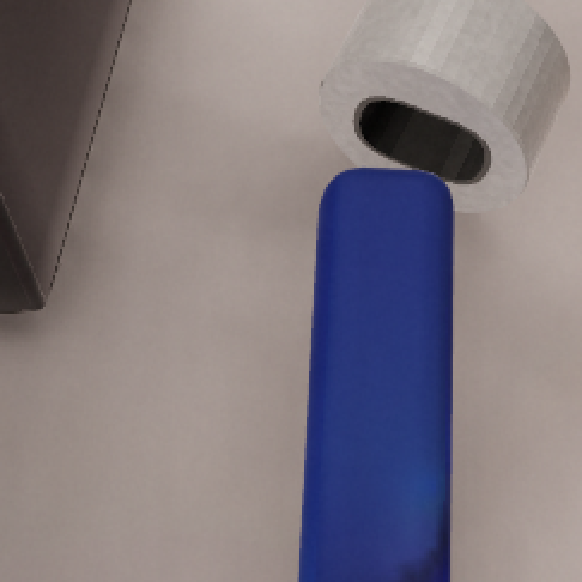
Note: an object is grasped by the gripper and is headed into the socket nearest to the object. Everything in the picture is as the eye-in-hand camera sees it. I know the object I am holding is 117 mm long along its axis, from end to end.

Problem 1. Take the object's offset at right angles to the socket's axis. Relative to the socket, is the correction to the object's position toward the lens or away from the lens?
Away from the lens
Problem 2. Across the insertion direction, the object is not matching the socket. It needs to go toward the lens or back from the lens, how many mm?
Back from the lens, 2.3 mm.
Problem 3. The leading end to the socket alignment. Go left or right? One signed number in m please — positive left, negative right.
-0.0021
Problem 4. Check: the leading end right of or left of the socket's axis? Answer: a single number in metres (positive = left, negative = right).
0.0021
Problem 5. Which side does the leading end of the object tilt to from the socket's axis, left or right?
Left
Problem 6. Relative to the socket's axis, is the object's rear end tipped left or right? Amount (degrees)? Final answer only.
21° right
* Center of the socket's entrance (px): (421, 141)
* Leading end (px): (386, 177)
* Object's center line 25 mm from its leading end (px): (381, 339)
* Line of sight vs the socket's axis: 58°
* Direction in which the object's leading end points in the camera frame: [0.01, -0.93, 0.36]
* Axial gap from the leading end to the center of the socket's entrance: 0.0094 m
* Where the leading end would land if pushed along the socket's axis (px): (412, 127)
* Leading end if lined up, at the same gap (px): (396, 191)
